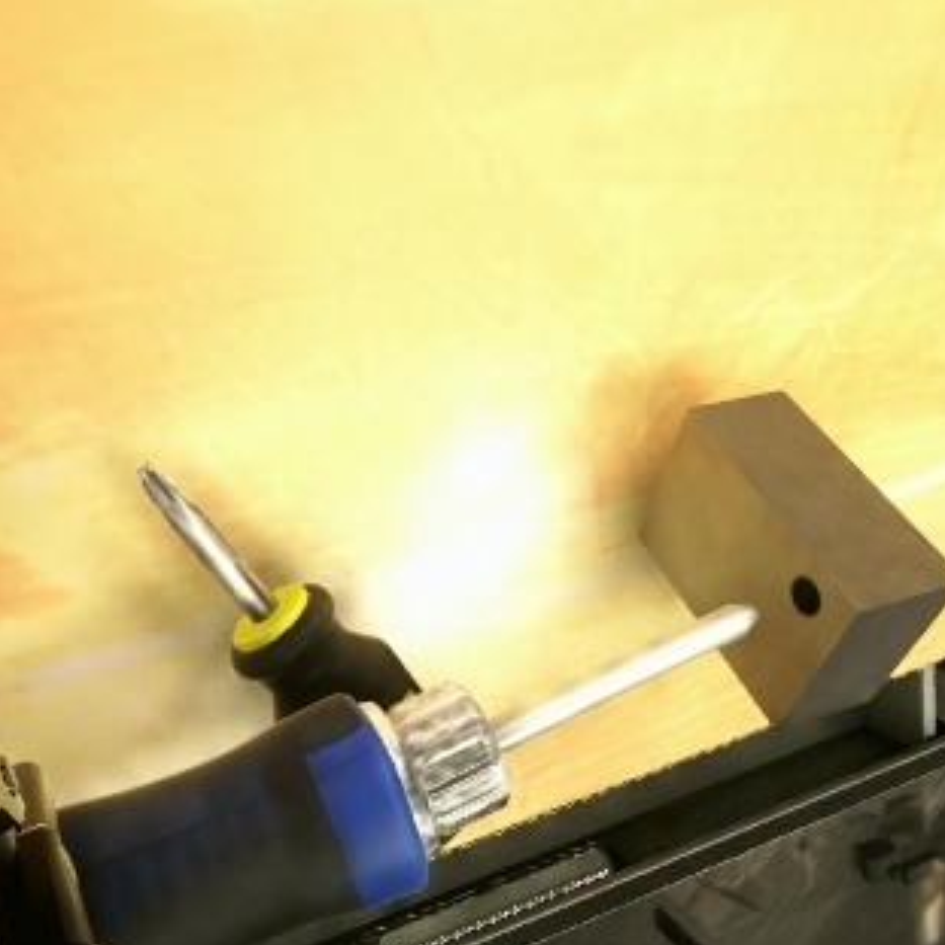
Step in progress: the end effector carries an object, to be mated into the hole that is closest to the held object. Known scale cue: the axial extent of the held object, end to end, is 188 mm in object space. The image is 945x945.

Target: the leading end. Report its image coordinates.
(753, 612)
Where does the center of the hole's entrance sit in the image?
(805, 596)
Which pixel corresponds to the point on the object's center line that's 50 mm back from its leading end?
(521, 718)
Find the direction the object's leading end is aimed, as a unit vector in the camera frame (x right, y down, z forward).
[0.90, -0.35, 0.24]
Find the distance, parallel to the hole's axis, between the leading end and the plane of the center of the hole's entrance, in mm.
10.0 mm
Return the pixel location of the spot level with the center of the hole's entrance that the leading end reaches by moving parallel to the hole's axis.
(795, 600)
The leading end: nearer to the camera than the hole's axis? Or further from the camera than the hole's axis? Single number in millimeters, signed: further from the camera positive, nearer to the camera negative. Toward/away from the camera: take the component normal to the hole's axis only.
3.2
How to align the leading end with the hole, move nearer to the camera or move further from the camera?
nearer
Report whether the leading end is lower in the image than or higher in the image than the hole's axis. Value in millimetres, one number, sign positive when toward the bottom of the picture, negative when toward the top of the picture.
0.2
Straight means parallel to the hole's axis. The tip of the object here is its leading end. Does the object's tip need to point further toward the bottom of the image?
Yes
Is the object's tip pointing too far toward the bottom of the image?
No
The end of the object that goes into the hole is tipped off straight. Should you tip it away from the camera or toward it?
away
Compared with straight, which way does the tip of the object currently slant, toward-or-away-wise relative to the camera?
Toward the camera
